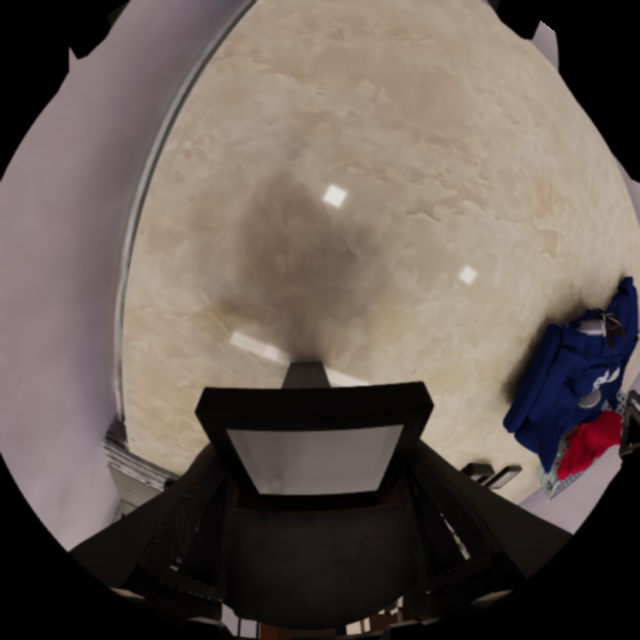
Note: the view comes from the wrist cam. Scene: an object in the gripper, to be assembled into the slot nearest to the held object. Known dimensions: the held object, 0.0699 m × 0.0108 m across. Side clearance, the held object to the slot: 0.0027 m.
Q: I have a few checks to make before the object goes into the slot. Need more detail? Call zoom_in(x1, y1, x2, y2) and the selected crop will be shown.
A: zoom_in(110, 210, 460, 560)
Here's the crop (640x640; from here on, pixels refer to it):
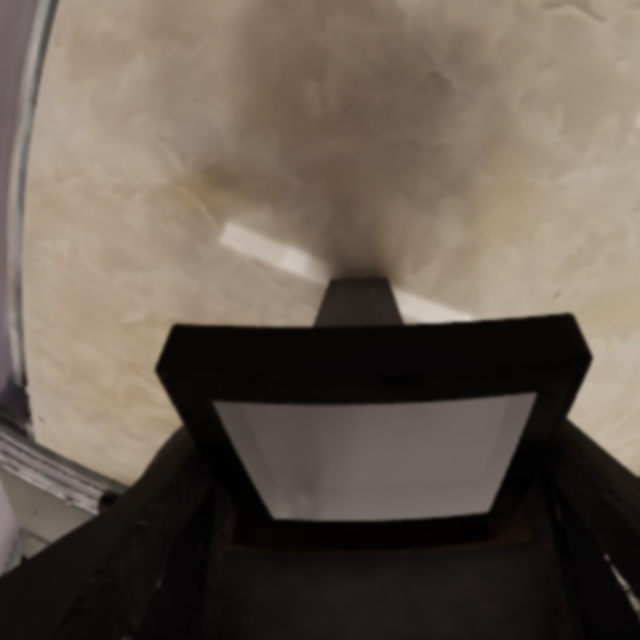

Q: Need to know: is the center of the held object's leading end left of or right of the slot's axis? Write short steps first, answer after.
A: Leading end at [380, 513], slot at [357, 524]
Gap along the axis ≈ 3.1 mm
Pushed straight in, it lands at [381, 518]
Its miss has a component of 24.7 px right
Scale that way ≈ 3.71 px/mm
Offset = 24.7 / 3.71 = 6.7 mm
Answer: right

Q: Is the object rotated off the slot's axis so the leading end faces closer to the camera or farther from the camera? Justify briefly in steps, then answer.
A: Leading end at [380, 513]
50 mm back along its center line: [375, 417]
If it were straight, that would be at [374, 400]
The difference has a component of 16.9 px closer to the camera
At about 4.03 px/mm, that's 16.9 / 4.03 = 4.2 mm
Its rear end leans asin(4.2 / 50) = 5° that way, so its leading end points farther from the camera
Answer: farther

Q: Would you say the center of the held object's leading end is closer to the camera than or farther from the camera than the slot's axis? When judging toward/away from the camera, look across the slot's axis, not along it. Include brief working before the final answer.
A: Leading end at [380, 513], slot at [357, 524]
Gap along the axis ≈ 3.1 mm
Pushed straight in, it lands at [381, 518]
Its miss has a component of 4.3 px farther from the camera
Scale that way ≈ 3.11 px/mm
Offset = 4.3 / 3.11 = 1.4 mm
Answer: farther
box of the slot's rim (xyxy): [217, 490, 500, 542]
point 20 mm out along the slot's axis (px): [351, 491]
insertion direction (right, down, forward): [0.02, 0.90, 0.43]
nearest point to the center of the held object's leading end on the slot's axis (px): [356, 520]
